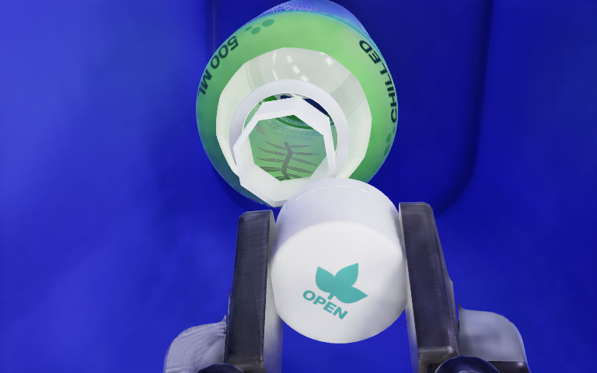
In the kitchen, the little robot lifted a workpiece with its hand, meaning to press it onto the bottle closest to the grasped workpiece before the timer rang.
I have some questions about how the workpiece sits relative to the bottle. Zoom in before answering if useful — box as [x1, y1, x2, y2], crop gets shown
[170, 23, 520, 373]
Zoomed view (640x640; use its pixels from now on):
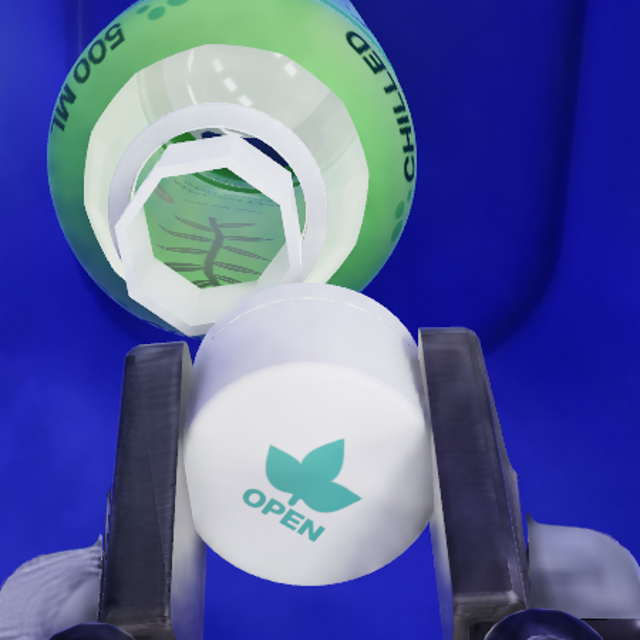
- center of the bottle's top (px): (207, 248)
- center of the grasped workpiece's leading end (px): (307, 388)
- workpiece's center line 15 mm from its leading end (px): (307, 453)
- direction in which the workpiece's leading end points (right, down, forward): [0.06, -0.43, 0.90]

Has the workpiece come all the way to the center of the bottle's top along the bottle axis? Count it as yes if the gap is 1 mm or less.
no
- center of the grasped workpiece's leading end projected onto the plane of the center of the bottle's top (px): (306, 364)
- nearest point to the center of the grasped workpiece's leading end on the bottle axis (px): (202, 266)
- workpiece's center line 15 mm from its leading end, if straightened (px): (308, 438)

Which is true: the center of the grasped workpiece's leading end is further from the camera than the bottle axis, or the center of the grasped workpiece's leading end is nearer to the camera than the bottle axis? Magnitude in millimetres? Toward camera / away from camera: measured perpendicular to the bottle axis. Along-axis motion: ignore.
14.7 mm further

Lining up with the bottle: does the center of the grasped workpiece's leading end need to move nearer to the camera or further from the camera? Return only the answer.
nearer

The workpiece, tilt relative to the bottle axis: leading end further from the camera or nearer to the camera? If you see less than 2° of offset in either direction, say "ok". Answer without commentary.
nearer

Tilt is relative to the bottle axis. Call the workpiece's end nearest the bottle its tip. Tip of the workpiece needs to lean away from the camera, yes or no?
Yes
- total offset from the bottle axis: 20.7 mm
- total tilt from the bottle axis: 8°
